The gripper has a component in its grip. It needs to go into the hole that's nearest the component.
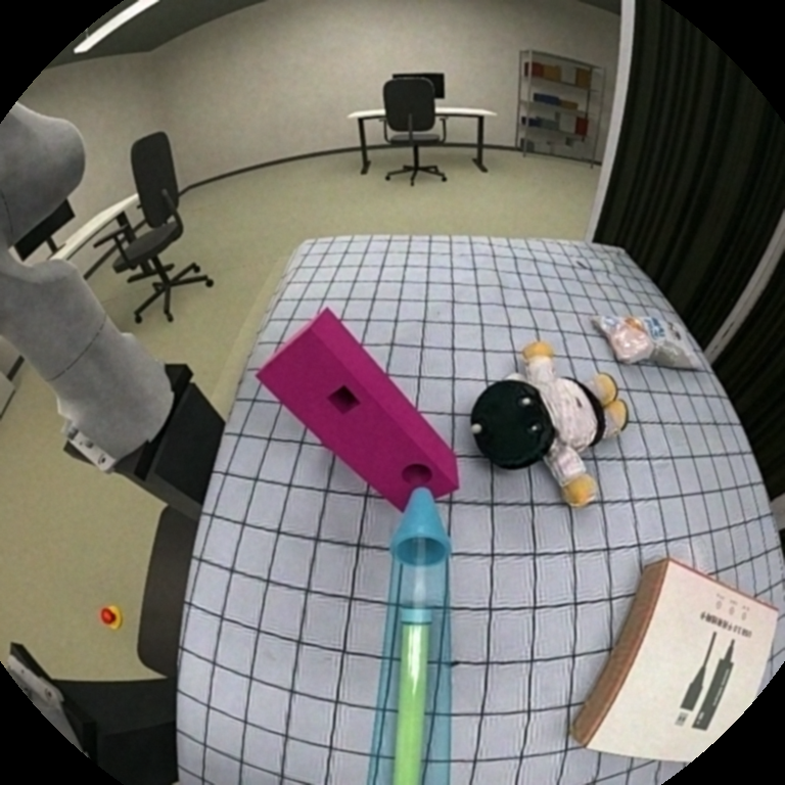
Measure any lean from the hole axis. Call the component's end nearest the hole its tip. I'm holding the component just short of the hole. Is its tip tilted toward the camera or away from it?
Away from the camera.
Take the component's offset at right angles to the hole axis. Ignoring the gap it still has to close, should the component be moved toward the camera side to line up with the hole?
No
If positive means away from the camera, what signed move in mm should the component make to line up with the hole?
+4 mm
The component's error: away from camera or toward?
Toward the camera.
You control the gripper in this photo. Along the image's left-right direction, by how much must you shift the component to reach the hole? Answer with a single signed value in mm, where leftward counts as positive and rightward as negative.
+3 mm
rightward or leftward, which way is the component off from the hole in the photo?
rightward
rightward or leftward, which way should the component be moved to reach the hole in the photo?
leftward
